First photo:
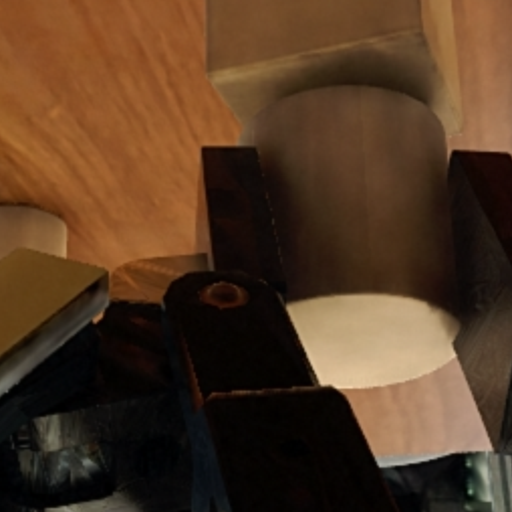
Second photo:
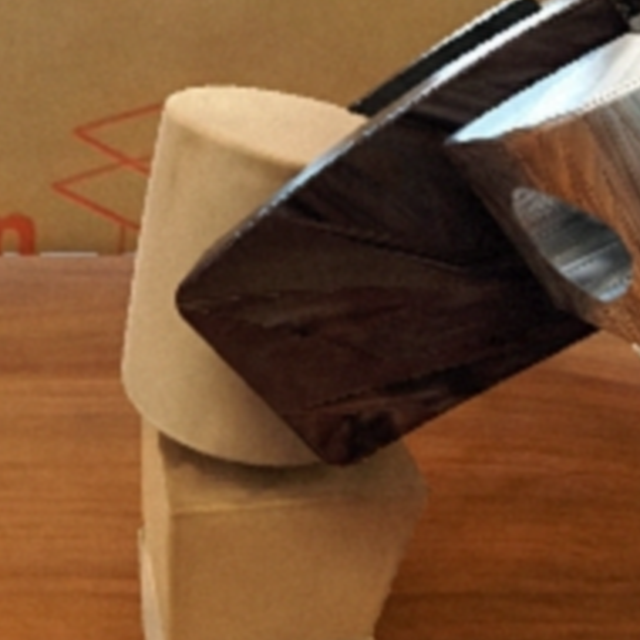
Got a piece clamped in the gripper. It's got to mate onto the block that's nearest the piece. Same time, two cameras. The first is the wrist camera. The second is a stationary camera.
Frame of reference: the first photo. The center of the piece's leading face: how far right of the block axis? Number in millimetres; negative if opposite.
-0.3

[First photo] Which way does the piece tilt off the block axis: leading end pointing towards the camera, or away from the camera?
Away

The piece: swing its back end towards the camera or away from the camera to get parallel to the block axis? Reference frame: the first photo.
Away

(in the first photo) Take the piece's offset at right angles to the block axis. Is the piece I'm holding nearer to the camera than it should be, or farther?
It's farther than it should be.

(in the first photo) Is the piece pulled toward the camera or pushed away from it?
pushed
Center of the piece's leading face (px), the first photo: (340, 144)
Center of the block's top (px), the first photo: (339, 107)
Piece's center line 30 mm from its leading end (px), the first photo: (352, 344)
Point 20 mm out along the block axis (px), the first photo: (348, 242)
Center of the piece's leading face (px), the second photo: (248, 382)
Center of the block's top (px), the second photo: (276, 412)
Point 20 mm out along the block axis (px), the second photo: (306, 258)
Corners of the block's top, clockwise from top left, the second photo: (141, 350), (355, 346), (435, 491), (165, 512)
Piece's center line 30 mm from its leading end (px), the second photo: (324, 129)
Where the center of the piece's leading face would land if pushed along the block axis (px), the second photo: (244, 408)
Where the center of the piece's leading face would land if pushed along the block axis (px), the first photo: (338, 121)

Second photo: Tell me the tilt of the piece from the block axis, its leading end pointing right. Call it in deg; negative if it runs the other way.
-6

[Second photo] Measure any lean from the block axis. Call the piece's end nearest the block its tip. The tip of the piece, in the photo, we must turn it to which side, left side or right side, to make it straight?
right
